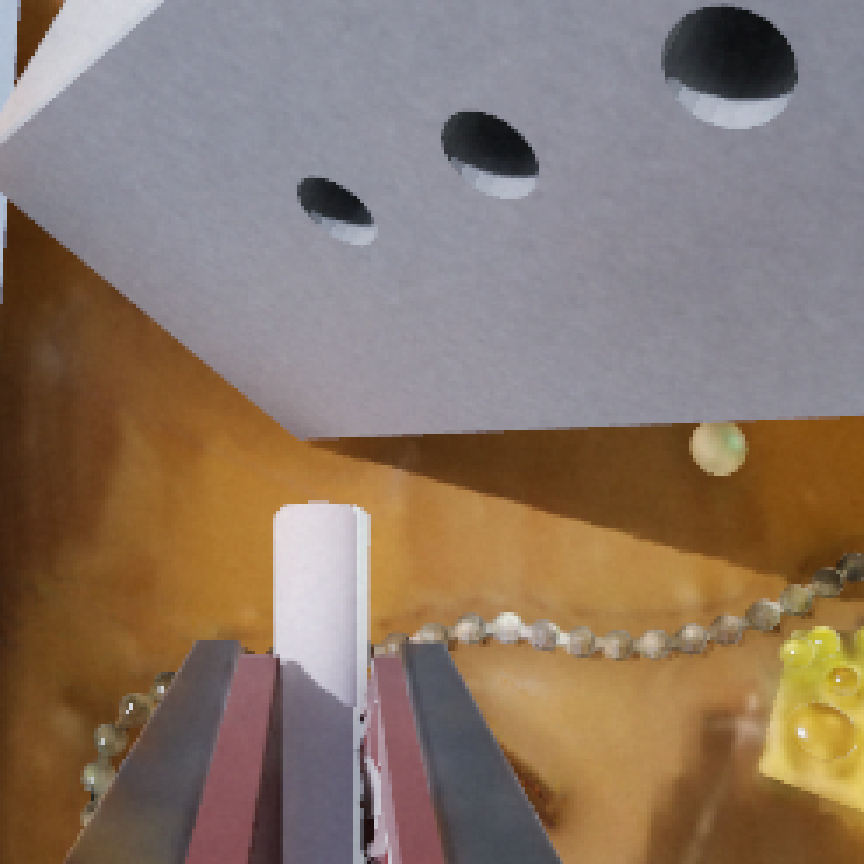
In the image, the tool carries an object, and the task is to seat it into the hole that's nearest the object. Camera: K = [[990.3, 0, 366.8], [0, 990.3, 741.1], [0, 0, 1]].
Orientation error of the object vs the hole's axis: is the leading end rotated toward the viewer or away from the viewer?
toward
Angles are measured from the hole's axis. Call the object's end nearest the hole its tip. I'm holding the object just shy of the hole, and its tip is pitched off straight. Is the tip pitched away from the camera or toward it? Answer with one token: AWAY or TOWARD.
TOWARD
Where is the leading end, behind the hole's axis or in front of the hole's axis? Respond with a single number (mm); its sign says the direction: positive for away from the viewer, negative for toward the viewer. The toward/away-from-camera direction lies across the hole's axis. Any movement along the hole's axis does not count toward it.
-4
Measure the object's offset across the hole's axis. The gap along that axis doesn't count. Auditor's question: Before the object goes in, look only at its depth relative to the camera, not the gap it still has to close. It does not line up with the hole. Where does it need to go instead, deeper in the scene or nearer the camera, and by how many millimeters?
Deeper in the scene, 4 mm
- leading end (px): (322, 510)
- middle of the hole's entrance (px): (489, 156)
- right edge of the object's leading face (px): (368, 511)
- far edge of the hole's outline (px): (473, 187)
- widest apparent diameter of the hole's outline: 111 px
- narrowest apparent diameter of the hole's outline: 70 px
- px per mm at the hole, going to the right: 12.0
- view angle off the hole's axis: 55 deg
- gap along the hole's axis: 35 mm
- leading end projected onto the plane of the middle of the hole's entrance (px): (520, 134)
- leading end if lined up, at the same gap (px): (299, 514)
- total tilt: 28 deg
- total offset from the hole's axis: 5 mm
